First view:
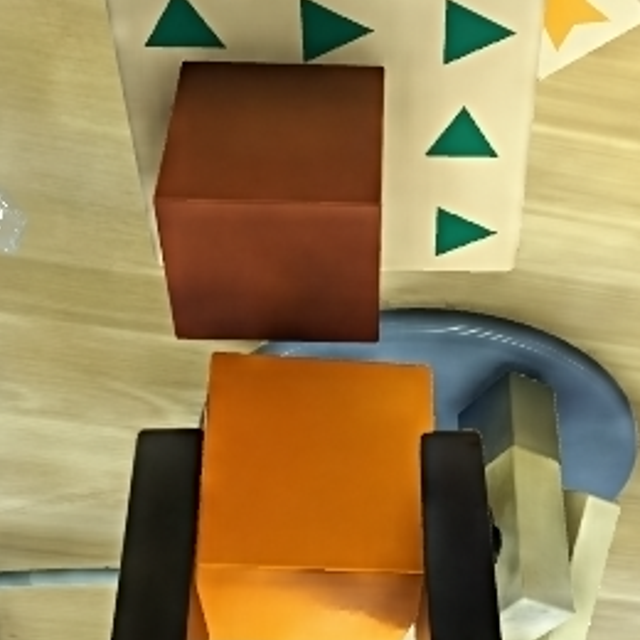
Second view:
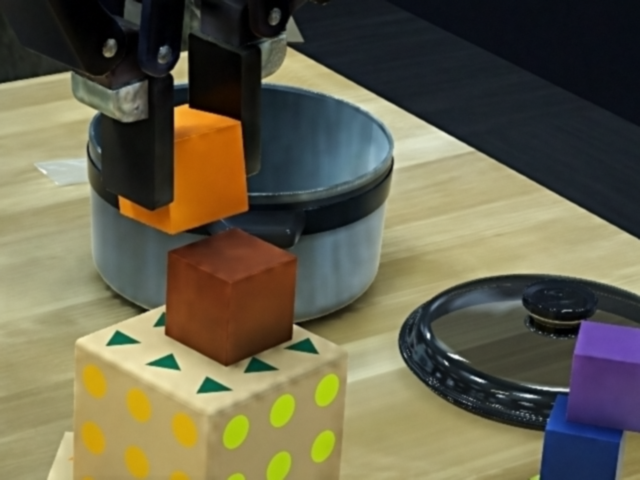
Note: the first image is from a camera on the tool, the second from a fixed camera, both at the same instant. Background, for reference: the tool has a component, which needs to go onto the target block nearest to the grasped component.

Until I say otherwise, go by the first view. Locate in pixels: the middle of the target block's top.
[272, 277]
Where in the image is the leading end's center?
[310, 408]
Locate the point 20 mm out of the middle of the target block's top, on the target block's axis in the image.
[257, 415]
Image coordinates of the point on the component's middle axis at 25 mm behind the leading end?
[306, 609]
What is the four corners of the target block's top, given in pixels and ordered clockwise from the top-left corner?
[150, 199], [382, 205], [379, 345], [174, 341]
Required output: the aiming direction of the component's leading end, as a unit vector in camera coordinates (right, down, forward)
[-0.03, -0.82, 0.58]
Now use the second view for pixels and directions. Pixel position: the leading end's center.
[184, 212]
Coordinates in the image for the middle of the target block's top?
[232, 253]
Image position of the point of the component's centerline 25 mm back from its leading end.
[175, 124]
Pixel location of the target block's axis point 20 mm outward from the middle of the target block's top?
[236, 185]
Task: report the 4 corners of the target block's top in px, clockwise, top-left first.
[166, 250], [234, 226], [299, 255], [230, 282]
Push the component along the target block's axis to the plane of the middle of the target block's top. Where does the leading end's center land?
[183, 240]
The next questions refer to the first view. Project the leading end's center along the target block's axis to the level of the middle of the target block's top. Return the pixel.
[314, 355]
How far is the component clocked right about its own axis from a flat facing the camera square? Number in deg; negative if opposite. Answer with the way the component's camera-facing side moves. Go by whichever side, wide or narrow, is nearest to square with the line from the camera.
6
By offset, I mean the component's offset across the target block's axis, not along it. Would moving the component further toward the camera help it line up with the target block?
Yes
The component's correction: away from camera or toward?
Toward the camera.
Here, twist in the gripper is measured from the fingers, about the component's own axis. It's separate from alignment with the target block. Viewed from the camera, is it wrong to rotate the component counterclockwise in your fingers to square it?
No
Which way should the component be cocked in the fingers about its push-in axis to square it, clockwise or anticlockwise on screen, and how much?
anticlockwise, 7°
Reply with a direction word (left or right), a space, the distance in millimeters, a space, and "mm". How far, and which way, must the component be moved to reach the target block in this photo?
left 6 mm
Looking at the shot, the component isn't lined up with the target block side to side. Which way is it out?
Right
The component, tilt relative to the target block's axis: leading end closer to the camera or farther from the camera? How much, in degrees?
closer, 8°
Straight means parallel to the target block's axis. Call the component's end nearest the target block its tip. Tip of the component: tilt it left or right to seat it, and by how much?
Right by 3°
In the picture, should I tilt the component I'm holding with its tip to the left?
No
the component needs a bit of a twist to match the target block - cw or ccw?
ccw
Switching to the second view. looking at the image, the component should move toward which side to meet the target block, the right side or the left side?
the right side
